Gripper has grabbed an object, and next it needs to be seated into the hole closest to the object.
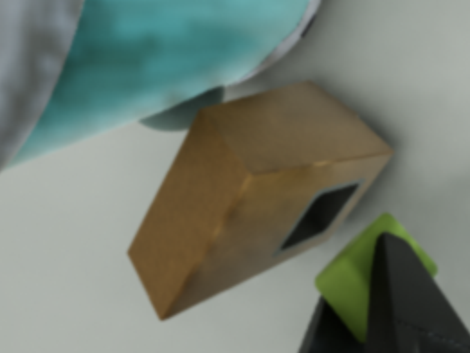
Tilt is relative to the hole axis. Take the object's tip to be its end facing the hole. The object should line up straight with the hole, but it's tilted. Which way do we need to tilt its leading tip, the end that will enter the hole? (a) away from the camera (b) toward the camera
a
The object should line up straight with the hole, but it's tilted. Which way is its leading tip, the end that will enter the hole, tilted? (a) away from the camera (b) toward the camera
b
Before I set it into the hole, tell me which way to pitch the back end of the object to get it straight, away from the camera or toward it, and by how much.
Toward the camera by 14°
